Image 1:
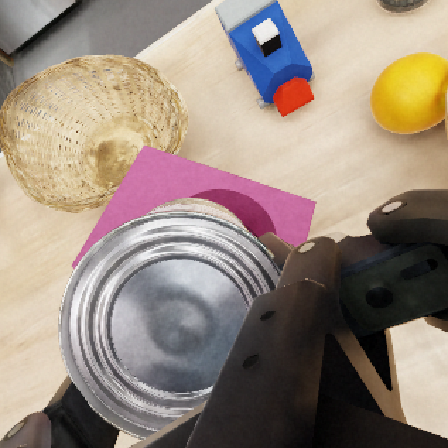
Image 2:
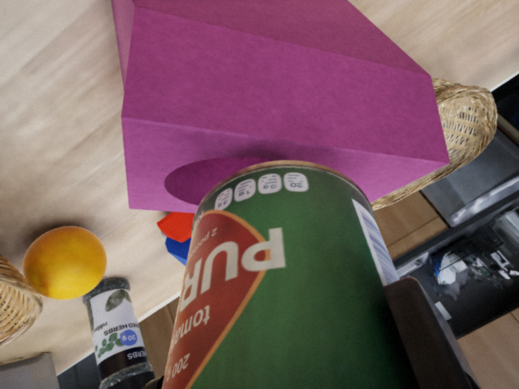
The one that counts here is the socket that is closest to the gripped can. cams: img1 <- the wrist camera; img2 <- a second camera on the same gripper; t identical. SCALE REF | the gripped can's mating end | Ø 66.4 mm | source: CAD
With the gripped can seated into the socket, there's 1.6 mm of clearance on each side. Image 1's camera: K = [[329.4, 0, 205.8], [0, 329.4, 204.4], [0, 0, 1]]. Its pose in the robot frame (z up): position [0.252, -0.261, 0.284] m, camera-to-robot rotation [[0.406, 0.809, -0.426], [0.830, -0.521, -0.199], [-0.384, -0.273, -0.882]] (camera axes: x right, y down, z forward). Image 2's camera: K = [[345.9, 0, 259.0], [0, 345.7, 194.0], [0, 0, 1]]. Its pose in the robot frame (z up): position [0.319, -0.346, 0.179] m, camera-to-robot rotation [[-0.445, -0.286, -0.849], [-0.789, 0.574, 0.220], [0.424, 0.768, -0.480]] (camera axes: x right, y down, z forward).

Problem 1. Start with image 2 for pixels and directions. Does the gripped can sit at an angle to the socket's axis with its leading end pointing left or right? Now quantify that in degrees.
0 deg
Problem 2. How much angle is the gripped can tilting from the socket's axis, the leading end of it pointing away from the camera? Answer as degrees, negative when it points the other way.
33
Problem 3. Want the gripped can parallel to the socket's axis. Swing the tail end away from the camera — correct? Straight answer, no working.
yes
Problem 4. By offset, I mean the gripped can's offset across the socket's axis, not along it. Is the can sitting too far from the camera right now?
No
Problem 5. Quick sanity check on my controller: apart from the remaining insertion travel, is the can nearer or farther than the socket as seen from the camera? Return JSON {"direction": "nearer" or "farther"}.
{"direction": "nearer"}
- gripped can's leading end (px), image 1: [190, 263]
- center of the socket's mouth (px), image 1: [221, 236]
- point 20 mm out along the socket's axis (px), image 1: [224, 223]
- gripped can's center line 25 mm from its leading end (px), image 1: [188, 278]
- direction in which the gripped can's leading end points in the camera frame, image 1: [-0.01, -0.07, 1.00]
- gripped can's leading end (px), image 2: [282, 235]
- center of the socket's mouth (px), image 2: [239, 188]
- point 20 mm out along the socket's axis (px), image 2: [239, 229]
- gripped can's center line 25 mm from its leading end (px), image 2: [288, 291]
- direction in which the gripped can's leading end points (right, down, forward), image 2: [-0.02, -0.61, 0.79]
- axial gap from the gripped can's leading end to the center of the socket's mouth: 29.2 mm
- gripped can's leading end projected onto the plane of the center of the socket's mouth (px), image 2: [279, 163]
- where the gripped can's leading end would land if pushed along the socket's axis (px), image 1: [190, 279]
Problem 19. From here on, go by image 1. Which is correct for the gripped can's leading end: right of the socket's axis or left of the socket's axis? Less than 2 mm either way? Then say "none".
left
